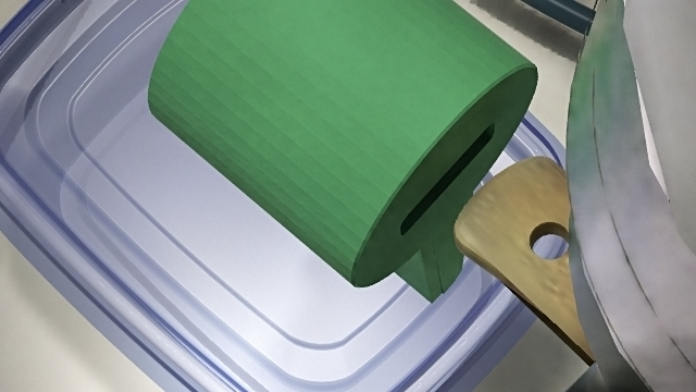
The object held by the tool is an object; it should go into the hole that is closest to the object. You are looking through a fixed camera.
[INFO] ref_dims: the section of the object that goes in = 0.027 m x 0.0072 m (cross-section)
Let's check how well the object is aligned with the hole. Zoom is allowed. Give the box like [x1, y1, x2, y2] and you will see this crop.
[330, 0, 610, 280]
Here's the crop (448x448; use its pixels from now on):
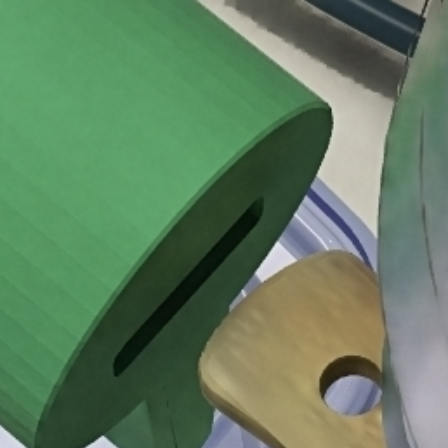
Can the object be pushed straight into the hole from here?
No. Swing the object's tail end 5.3 degrees toward the top of the picture and 8.5 degrees away from the viewer, pivoting on its leading end. Move the object 3.9 mm toward the bottom of the picture and 4.9 mm away from the viewer. Then push it straight in.
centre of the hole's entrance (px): (189, 286)
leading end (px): (250, 298)
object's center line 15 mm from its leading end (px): (328, 375)
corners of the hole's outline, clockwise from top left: (264, 190), (262, 218), (114, 381), (112, 357)
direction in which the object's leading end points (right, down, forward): [-0.64, -0.66, 0.38]
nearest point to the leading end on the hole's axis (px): (237, 325)
